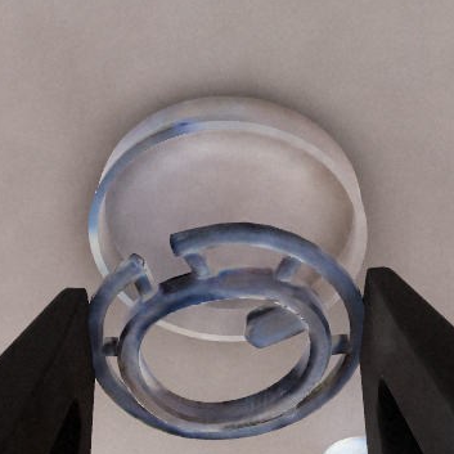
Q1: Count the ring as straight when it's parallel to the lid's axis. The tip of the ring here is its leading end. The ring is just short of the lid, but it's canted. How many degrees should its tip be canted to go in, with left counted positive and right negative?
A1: -3°
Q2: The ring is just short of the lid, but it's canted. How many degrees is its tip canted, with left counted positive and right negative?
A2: +3°
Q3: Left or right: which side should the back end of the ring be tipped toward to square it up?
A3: Left
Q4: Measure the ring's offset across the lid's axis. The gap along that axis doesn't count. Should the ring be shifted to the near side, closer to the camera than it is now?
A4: No
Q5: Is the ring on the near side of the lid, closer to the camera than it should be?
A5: Yes
